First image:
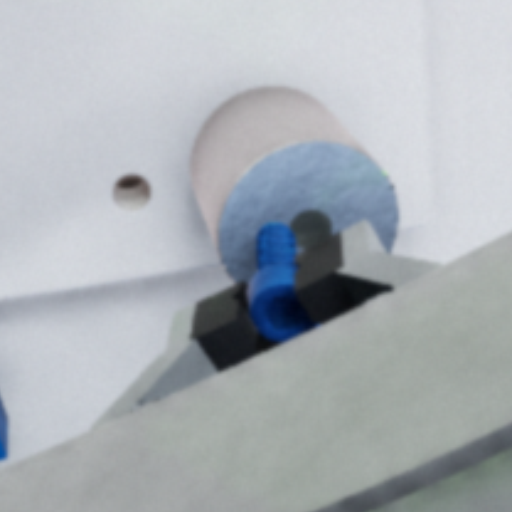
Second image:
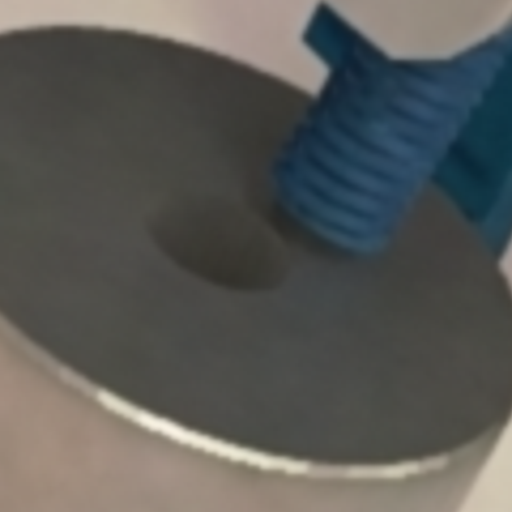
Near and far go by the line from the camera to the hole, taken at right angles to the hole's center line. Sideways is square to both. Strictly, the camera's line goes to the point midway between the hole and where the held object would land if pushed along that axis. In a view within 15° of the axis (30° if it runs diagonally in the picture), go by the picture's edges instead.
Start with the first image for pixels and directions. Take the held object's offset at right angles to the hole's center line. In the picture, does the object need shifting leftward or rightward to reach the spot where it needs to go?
It needs shifting rightward.
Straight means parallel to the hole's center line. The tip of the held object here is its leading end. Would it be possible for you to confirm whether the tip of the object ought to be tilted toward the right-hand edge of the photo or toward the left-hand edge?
It ought to be tilted toward the left-hand edge.
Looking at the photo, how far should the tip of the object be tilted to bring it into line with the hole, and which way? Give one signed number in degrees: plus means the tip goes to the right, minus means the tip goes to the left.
-10°
